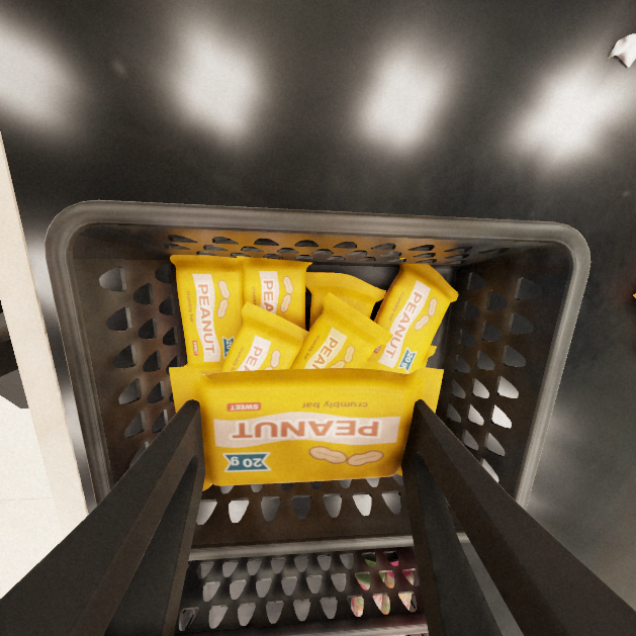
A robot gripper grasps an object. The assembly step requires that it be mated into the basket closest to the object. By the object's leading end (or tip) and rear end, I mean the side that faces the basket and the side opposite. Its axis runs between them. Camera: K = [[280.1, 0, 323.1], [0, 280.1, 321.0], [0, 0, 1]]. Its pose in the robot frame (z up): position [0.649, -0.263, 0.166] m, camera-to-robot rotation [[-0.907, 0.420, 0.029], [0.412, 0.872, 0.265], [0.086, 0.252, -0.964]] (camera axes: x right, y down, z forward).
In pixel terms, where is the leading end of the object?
(308, 413)
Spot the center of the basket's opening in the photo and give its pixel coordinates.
(334, 410)
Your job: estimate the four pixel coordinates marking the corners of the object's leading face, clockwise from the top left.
(215, 367), (397, 365), (385, 451), (223, 459)
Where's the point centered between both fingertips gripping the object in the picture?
(309, 404)
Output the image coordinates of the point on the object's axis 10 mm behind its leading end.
(310, 436)
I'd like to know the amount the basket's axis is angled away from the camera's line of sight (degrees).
33
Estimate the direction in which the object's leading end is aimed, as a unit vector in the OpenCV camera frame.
[-0.10, -0.32, 0.94]
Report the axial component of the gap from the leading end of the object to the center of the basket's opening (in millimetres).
25.9
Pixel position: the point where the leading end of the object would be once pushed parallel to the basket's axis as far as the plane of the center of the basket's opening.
(306, 376)
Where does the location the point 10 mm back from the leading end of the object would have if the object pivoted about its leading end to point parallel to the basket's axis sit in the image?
(309, 434)
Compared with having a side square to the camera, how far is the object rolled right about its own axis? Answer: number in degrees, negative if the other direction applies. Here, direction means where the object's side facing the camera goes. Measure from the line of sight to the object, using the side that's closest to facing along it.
5
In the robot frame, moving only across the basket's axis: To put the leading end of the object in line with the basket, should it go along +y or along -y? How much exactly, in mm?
19.3 mm +y
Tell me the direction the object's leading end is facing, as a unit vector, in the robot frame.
[-0.02, -0.07, -1.00]
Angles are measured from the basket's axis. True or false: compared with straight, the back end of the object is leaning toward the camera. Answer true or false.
false
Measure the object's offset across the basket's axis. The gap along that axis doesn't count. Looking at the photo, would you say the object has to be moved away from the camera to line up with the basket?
Yes
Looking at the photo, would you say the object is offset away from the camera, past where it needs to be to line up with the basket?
No
